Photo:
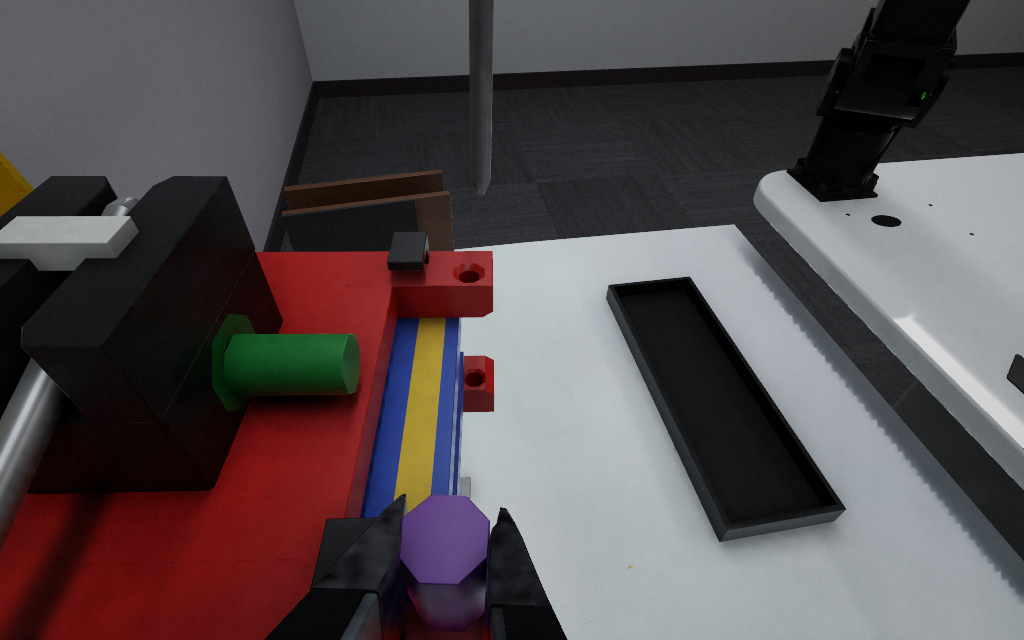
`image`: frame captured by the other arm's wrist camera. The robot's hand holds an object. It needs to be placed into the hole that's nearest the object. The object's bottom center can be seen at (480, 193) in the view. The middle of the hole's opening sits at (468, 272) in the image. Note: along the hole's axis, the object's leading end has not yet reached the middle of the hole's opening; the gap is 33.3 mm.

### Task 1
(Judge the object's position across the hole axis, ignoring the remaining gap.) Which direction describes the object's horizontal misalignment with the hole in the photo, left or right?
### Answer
Right

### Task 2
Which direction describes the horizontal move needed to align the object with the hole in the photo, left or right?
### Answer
Left

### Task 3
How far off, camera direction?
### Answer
2.3 mm too close to the camera.

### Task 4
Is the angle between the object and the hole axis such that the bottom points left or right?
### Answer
Left

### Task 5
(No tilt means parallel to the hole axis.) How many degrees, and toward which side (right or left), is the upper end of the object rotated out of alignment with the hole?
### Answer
2° to the right

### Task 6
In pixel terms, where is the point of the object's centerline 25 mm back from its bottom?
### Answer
(481, 114)

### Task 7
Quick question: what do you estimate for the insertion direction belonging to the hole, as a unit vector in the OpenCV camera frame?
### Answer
[-0.02, 0.72, 0.69]

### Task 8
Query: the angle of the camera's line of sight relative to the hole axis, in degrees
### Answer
52 deg

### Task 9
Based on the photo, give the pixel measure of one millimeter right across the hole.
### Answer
2.8

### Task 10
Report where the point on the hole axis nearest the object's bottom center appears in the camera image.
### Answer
(464, 190)

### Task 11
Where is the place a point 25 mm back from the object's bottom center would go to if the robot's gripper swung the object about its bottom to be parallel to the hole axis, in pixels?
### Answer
(478, 114)

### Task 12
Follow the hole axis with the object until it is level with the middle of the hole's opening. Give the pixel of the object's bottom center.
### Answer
(483, 276)

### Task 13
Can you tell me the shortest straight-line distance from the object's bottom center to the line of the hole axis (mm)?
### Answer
5.5 mm
